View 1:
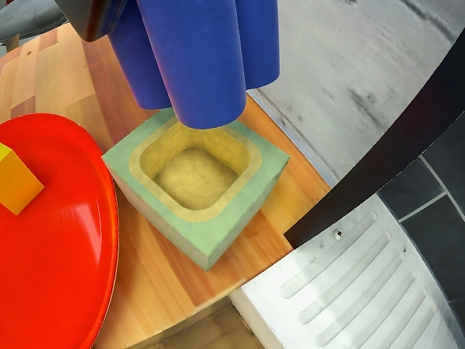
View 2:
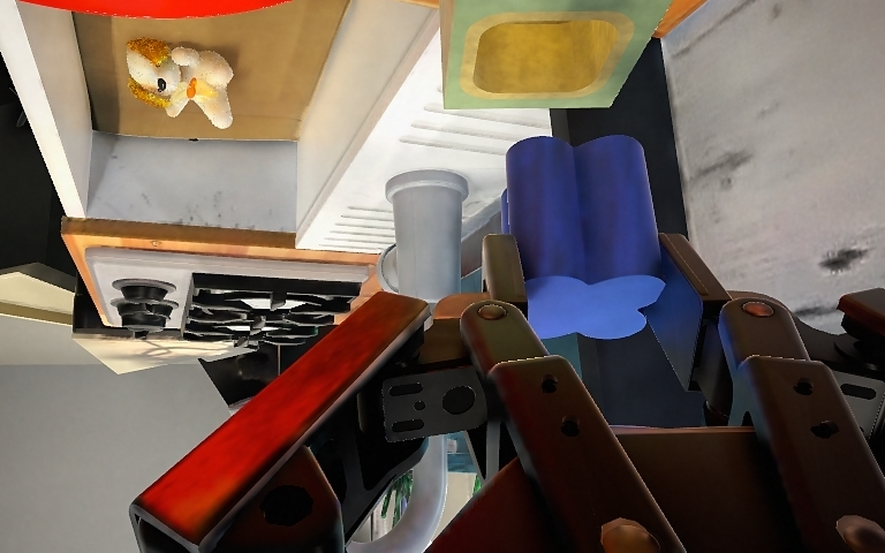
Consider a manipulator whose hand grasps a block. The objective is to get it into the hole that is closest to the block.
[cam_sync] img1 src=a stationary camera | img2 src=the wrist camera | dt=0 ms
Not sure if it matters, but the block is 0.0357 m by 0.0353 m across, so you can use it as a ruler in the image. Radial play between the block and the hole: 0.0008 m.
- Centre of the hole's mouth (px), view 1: [194, 157]
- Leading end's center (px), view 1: [206, 82]
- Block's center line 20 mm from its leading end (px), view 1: [192, 18]
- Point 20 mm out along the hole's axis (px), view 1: [193, 123]
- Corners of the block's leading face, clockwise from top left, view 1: [127, 103], [200, 50], [288, 68], [217, 139]
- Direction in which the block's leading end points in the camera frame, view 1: [0.13, 0.59, 0.79]
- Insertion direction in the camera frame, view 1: [-0.11, 0.50, 0.86]
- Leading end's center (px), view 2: [568, 178]
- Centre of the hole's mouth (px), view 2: [541, 60]
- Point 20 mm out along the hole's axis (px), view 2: [546, 126]
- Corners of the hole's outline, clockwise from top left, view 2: [482, 20], [626, 19], [590, 92], [470, 93]
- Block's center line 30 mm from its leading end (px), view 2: [578, 276]
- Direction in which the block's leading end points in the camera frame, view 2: [0.00, -0.88, 0.48]
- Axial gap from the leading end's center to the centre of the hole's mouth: 35.0 mm
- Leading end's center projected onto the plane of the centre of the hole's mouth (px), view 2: [558, 61]
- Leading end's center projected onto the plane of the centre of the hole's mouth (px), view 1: [204, 150]
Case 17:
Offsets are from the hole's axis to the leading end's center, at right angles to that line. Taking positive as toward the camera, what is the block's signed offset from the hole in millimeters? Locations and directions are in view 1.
-3.1 mm
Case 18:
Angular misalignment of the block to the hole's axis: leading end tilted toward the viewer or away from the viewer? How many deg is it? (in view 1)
Toward, 8°
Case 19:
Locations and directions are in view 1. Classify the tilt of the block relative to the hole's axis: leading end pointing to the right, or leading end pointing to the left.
Right
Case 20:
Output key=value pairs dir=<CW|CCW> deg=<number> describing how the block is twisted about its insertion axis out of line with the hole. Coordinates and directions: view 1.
dir=CCW deg=3
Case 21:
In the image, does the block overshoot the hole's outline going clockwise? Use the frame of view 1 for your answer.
No.
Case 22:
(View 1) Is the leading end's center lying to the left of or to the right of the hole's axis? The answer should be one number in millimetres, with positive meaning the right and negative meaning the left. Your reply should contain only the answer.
3.9
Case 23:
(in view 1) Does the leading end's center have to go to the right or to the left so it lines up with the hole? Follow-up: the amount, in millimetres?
Left, 3.9 mm
